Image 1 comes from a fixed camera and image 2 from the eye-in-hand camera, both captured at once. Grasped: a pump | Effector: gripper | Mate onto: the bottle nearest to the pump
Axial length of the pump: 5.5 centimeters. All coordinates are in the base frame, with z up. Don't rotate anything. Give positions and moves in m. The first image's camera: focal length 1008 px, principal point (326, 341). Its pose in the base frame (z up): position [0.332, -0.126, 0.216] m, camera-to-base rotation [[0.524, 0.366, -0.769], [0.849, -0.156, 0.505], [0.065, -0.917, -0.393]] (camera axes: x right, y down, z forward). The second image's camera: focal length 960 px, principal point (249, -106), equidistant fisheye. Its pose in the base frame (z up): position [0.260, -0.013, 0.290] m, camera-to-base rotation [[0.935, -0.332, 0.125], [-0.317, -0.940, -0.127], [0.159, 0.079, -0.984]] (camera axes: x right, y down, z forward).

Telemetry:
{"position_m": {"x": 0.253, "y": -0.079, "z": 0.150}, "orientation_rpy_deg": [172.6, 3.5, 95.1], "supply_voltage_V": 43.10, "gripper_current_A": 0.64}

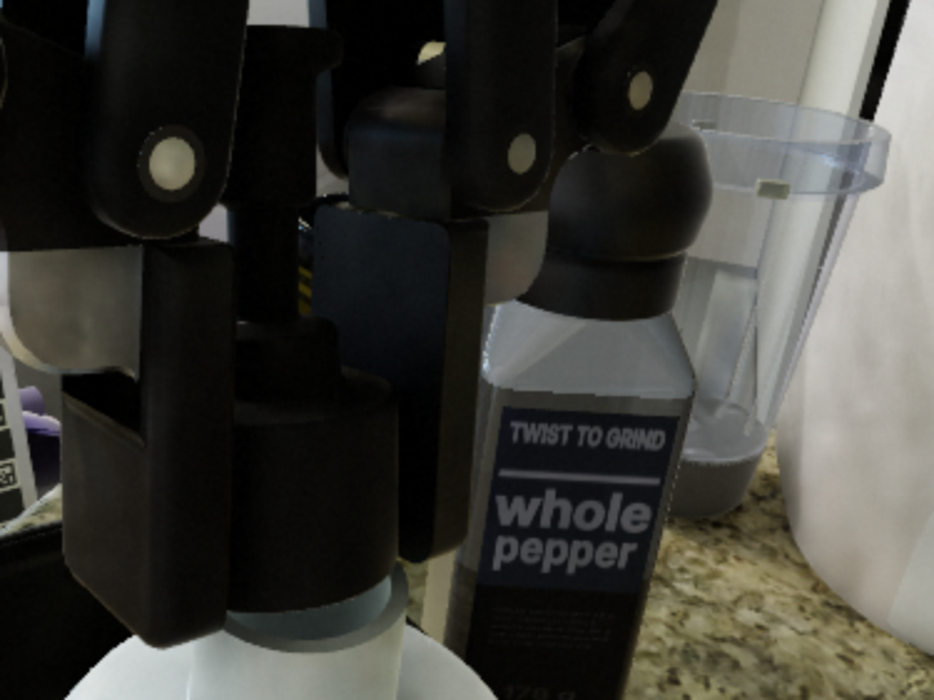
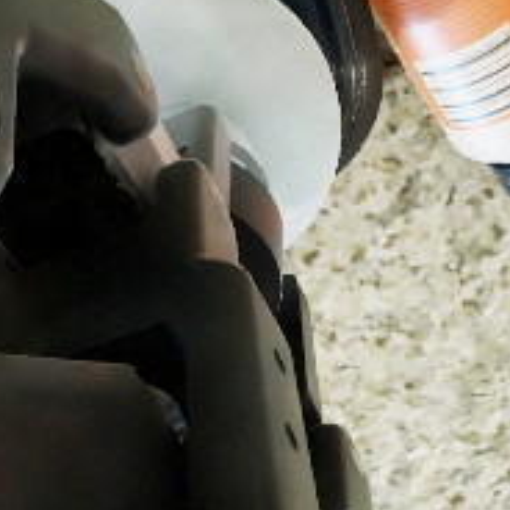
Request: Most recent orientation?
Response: [172.6, 3.5, 95.1]
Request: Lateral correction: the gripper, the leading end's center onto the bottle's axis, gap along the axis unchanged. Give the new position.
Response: {"x": 0.255, "y": -0.076, "z": 0.150}
